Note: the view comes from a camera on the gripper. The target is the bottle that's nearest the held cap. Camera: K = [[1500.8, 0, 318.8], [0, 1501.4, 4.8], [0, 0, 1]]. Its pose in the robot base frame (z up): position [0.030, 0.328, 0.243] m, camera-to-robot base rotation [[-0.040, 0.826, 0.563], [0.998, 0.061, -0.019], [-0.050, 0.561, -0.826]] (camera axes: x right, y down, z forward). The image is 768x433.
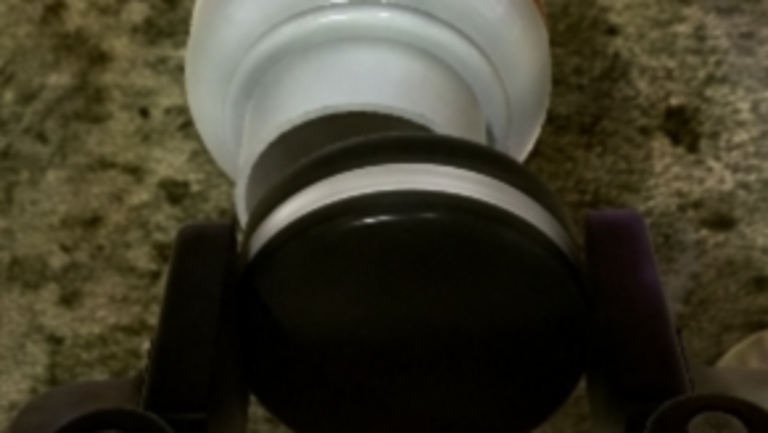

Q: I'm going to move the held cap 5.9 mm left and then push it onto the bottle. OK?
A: Yes. It's already straight, so go ahead.

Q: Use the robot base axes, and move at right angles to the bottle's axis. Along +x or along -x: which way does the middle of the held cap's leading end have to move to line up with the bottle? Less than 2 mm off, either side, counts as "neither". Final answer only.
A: neither

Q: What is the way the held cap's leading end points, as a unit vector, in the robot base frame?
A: [0.01, -0.01, -1.00]

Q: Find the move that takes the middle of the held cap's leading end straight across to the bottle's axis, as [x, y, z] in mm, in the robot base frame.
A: [0.6, -5.9, 0.0]

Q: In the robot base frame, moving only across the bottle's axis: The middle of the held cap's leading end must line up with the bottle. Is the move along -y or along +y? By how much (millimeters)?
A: -y, 5.9 mm

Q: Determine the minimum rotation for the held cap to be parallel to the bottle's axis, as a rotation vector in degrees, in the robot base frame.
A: [1, 0, 0]
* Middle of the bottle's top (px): (361, 204)
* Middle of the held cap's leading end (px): (409, 261)
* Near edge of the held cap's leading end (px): (413, 128)
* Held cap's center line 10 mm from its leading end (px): (410, 323)
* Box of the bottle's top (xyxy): [236, 104, 488, 294]
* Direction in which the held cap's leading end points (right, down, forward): [0.04, -0.56, 0.83]
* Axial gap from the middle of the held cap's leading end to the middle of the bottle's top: 10.3 mm
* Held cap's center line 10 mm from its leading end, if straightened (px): (409, 324)
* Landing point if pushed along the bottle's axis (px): (409, 203)
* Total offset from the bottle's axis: 5.9 mm
